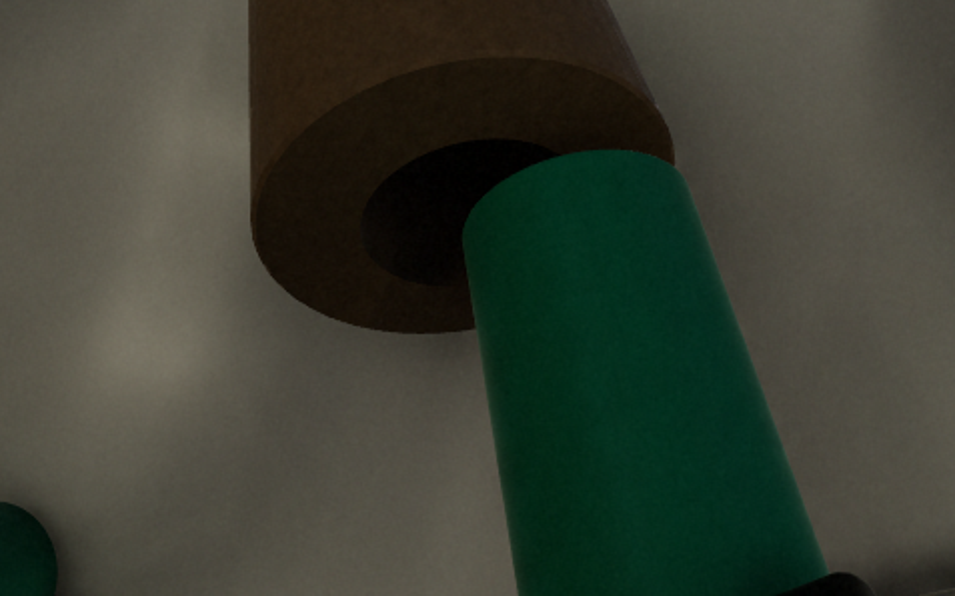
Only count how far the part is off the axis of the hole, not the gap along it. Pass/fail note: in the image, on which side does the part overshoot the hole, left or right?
Right
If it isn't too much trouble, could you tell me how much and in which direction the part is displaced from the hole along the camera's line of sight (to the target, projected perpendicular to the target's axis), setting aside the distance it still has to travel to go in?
3 mm toward the camera
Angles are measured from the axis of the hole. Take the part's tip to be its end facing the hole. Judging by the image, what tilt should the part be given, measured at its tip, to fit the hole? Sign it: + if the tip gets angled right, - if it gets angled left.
-3°
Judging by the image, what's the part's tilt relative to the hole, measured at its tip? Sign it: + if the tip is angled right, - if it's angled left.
3°
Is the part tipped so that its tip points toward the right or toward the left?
Its tip points toward the right.
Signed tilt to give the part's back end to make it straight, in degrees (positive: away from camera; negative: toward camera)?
-4°
